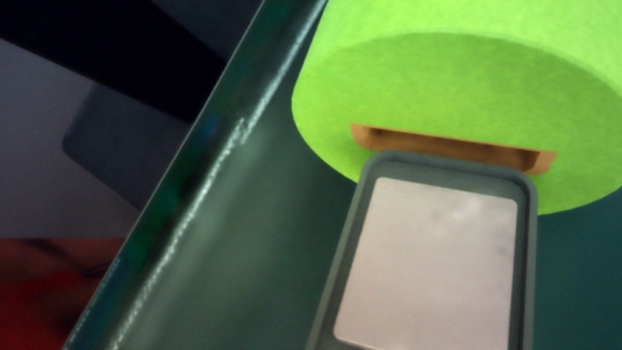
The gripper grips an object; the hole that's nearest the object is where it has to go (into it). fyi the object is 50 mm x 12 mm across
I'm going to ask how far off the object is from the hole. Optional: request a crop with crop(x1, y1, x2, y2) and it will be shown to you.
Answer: crop(260, 30, 580, 350)
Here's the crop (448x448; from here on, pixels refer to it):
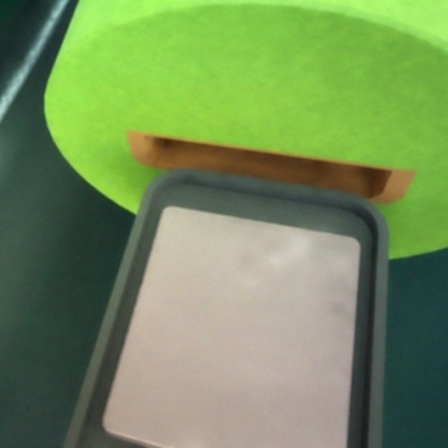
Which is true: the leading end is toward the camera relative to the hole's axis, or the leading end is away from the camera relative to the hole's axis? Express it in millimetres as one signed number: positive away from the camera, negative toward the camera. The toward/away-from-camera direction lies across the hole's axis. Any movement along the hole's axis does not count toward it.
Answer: 5.0
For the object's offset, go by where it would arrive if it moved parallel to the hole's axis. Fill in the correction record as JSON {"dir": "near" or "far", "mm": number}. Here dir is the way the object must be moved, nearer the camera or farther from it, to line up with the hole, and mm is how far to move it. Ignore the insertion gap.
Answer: {"dir": "near", "mm": 5.0}
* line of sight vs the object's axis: 52°
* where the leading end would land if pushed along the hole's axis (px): (265, 179)
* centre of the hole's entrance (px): (259, 167)
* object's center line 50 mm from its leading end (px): (224, 408)
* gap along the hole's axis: 3.9 mm
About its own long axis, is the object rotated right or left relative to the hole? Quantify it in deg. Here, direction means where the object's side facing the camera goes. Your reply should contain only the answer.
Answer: right, 1°
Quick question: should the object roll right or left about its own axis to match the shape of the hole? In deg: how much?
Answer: left, 1°
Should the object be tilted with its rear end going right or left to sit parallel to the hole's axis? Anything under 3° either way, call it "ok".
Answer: ok
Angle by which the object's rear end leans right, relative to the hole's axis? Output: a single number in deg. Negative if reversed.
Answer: 1
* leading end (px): (262, 194)
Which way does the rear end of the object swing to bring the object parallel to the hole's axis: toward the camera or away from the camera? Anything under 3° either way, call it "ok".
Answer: away
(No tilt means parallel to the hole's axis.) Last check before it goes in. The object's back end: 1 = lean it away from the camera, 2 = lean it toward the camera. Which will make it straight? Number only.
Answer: 1
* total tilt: 10°
